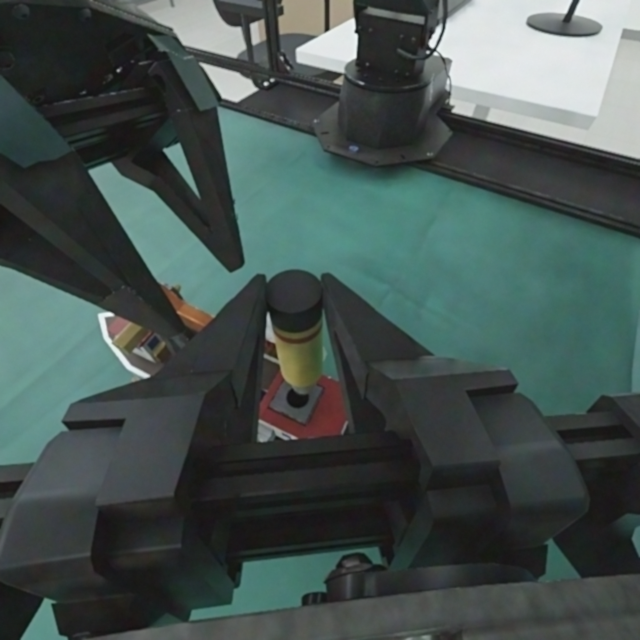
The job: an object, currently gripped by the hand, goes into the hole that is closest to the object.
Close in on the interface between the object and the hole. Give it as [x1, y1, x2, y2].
[250, 350, 350, 450]
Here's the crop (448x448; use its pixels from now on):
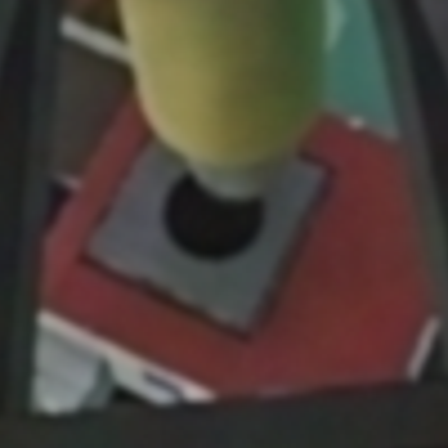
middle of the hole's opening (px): (214, 211)
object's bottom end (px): (243, 157)
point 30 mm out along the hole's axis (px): (200, 122)
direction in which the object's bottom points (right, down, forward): [0.01, 0.59, 0.81]
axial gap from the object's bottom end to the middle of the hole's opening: 22.8 mm
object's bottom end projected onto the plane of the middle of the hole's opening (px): (250, 222)
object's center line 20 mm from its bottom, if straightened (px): (236, 88)
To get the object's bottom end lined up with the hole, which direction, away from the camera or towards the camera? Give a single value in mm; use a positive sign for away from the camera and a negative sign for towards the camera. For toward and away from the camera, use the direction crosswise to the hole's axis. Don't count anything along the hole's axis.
2.3
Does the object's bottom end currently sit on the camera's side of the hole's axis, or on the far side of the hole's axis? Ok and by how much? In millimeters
2.3 mm to the camera's side
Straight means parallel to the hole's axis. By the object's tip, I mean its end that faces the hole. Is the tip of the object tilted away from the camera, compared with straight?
No
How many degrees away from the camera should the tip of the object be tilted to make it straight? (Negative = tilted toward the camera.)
2°
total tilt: 2°
